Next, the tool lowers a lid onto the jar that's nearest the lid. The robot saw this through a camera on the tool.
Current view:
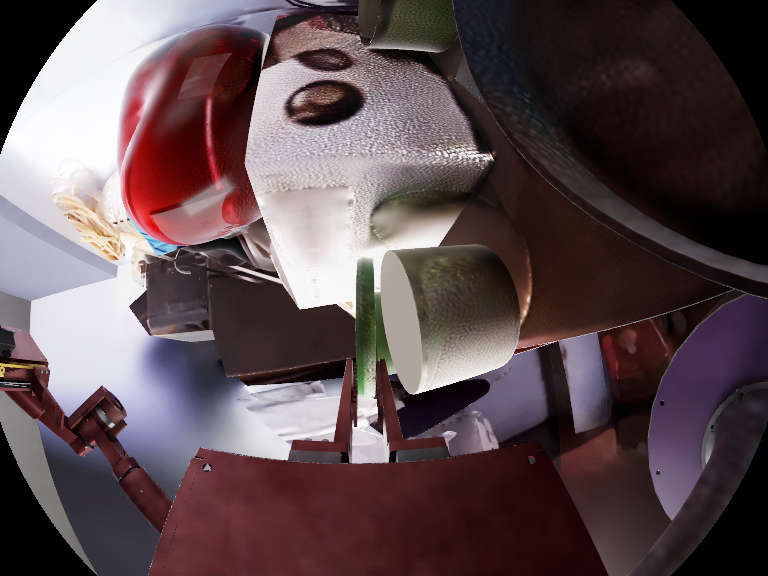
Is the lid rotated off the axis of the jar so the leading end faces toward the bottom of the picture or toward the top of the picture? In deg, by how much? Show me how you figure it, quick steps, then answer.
Leading end at (373, 327)
10 mm back along its center line: (361, 327)
If it were straight, that would be at (361, 329)
The difference has a component of 1.8 px toward the top of the picture
At about 1.16 px/mm, that's 1.8 / 1.16 = 1.6 mm
Its tail end leans asin(1.6 / 10) = 9° that way, so its leading end points toward the bottom of the picture
=> 9° down

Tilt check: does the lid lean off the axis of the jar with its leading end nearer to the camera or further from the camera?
nearer

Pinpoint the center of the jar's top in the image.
(396, 323)

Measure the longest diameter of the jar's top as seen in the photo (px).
147

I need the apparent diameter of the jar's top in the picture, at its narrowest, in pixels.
35

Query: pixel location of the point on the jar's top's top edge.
(384, 252)

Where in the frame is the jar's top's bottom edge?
(408, 393)

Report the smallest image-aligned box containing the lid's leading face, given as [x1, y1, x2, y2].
[371, 258, 375, 397]

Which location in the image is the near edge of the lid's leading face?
(375, 325)

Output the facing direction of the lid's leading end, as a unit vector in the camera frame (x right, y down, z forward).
[1.00, -0.01, 0.07]

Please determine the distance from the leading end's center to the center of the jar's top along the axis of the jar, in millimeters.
14.4

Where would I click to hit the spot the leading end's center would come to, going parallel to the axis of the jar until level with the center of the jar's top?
(389, 324)
